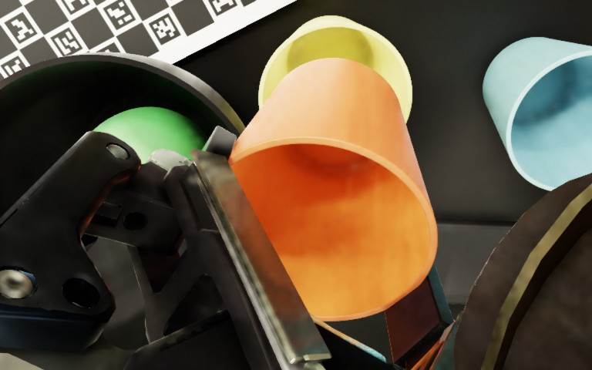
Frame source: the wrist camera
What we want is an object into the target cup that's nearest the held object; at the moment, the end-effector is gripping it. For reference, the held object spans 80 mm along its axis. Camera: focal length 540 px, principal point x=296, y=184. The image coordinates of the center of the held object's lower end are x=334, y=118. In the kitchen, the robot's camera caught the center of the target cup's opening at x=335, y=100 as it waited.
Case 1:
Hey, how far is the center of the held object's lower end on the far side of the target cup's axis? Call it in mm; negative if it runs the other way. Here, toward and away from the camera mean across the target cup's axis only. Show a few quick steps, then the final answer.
Leading end at x=334, y=118, target cup at x=335, y=100
Gap along the axis ≈ 38.9 mm
Pushed straight in, it lands at x=331, y=92
Its miss has a component of 9.2 px towards the camera
Scale that way ≈ 1.91 px/mm
Offset = 9.2 / 1.91 = 4.8 mm
So: -4.8

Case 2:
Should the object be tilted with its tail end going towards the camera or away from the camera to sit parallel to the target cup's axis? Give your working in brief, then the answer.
Leading end at x=334, y=118
50 mm back along its center line: x=322, y=185
If it were straight, that would be at x=340, y=166
The difference has a component of 17.9 px away from the camera
At about 2.49 px/mm, that's 17.9 / 2.49 = 7.2 mm
Its tail end leans asin(7.2 / 50) = 8° that way, so its leading end points towards the camera
So: Towards

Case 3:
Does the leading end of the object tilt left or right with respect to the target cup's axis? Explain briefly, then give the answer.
Leading end at x=334, y=118
50 mm back along its center line: x=322, y=185
If it were straight, that would be at x=340, y=166
The difference has a component of 20.5 px left
At about 2.78 px/mm, that's 20.5 / 2.78 = 7.4 mm
Its tail end leans asin(7.4 / 50) = 9° that way, so its leading end points right
So: Right

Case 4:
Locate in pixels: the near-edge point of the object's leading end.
x=324, y=57

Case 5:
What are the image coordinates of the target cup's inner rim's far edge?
x=343, y=165

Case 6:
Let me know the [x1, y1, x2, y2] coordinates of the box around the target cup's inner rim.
[263, 27, 407, 166]

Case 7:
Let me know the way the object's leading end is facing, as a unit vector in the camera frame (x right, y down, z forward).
[0.14, -0.59, 0.80]
